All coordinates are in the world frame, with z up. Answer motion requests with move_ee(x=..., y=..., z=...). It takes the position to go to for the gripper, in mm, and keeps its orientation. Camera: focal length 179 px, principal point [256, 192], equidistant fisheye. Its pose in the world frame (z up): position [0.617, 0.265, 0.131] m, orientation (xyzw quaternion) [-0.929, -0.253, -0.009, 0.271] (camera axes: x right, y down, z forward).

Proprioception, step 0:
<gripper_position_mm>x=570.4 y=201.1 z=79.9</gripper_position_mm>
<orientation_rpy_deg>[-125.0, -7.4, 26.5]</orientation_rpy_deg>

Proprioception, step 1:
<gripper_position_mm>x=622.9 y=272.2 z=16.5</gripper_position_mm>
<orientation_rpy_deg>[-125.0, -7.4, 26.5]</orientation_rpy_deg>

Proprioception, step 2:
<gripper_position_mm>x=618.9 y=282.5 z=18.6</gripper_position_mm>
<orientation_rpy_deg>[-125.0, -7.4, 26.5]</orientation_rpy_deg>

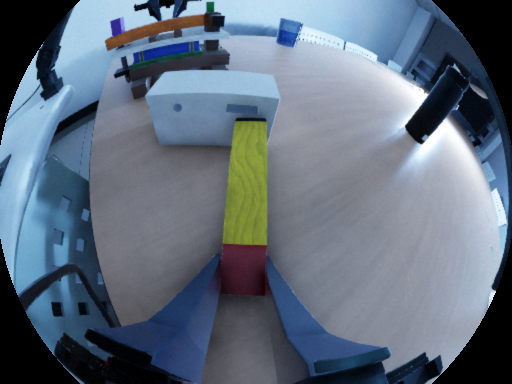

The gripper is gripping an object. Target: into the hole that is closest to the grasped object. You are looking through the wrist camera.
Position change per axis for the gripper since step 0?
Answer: x=48.5 y=81.4 z=-61.3
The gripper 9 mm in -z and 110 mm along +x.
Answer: move_ee(x=728.9, y=282.5, z=9.6)
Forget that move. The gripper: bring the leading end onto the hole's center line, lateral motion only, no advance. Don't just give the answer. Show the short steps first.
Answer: Now at x=618.9 y=282.5 z=18.6
Move by x=-6.5 y=-3.9 z=5.1
x: 618.9 - 6.5 = 612.4
y: 282.5 - 3.9 = 278.6
z: 18.6 + 5.1 = 23.7
Final answer: move_ee(x=612.4, y=278.6, z=23.7)
